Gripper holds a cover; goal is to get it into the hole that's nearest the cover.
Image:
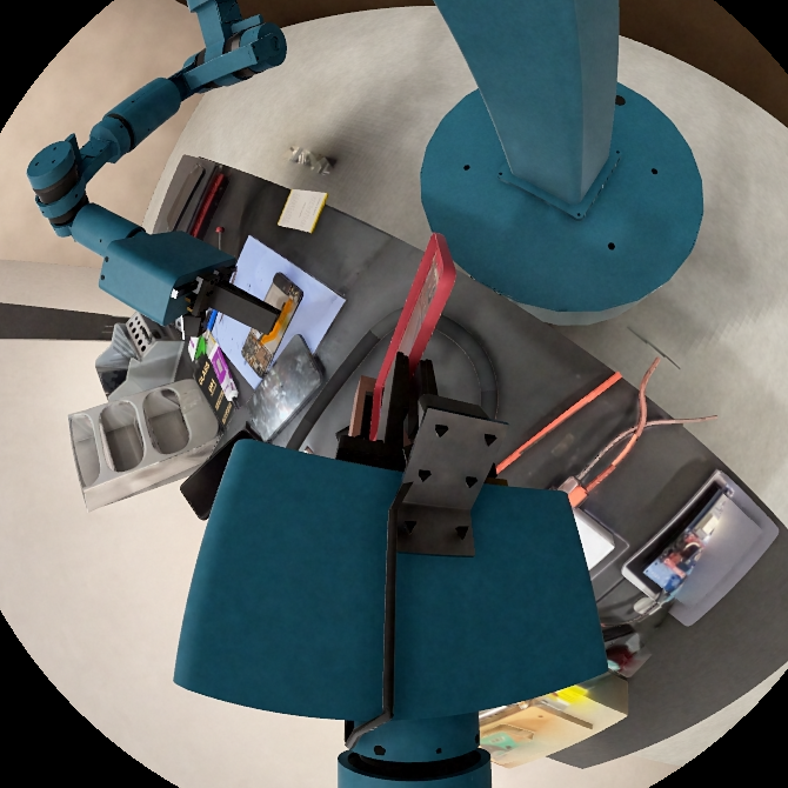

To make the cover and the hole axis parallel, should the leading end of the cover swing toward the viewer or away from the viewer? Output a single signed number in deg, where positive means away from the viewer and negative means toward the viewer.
1
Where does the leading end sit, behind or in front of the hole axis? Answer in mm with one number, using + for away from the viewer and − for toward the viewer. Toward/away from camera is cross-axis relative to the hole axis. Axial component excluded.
4.1
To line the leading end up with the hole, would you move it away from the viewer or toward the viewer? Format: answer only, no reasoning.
Toward
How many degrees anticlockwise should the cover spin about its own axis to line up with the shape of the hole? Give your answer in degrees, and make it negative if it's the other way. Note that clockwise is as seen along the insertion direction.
-1
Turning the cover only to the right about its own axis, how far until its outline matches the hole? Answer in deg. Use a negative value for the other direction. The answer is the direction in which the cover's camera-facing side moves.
-1
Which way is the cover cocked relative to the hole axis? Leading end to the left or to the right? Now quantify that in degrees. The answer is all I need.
1° left
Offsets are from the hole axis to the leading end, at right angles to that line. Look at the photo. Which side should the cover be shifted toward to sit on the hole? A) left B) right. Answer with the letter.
A
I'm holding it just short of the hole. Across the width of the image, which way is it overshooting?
To the right.
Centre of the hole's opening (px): [367, 427]
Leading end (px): [375, 418]
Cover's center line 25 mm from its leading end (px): [383, 398]
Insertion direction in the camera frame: [-0.31, 0.71, 0.63]
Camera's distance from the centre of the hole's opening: 27.9 cm
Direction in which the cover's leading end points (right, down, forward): [-0.33, 0.72, 0.61]
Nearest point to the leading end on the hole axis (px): [369, 420]
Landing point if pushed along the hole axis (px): [372, 425]
